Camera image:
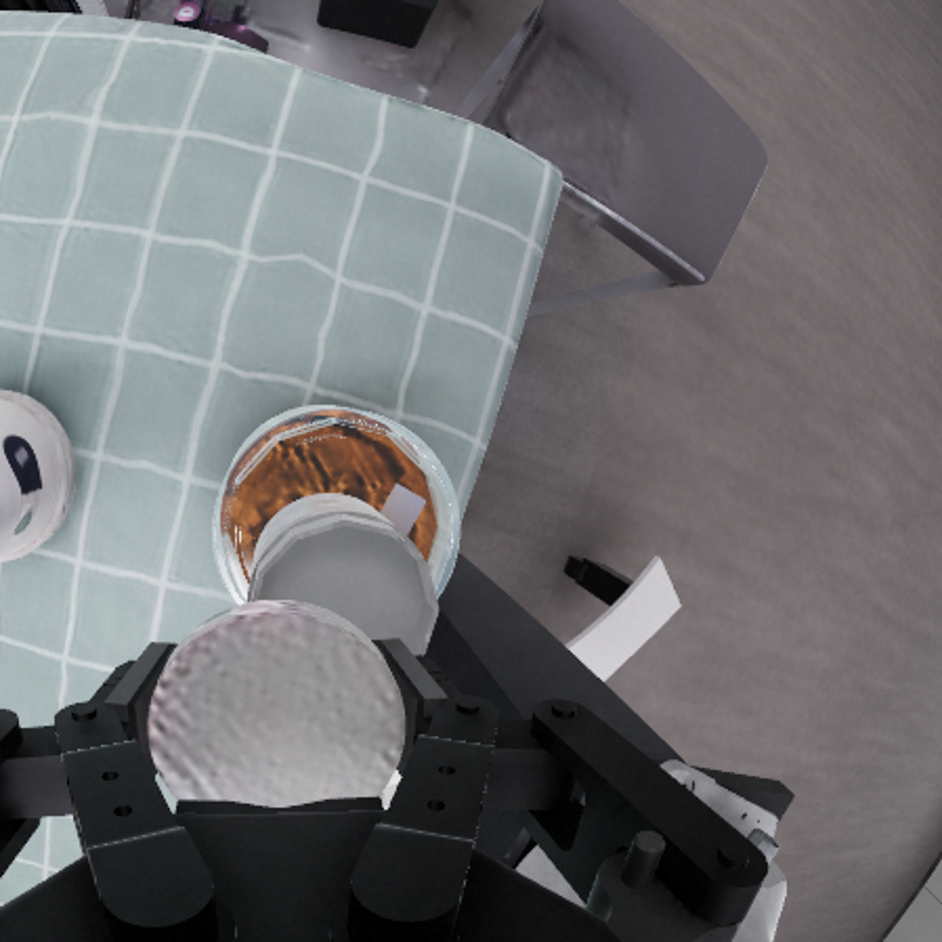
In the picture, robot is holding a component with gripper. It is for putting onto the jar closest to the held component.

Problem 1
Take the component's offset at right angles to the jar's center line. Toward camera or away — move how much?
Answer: 11 mm toward the camera.
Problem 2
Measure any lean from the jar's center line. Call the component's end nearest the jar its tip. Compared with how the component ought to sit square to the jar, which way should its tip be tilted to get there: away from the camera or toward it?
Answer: Toward it
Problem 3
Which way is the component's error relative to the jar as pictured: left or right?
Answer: Left
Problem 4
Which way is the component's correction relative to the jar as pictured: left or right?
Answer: Right
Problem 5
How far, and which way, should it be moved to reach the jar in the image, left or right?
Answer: 20 mm right
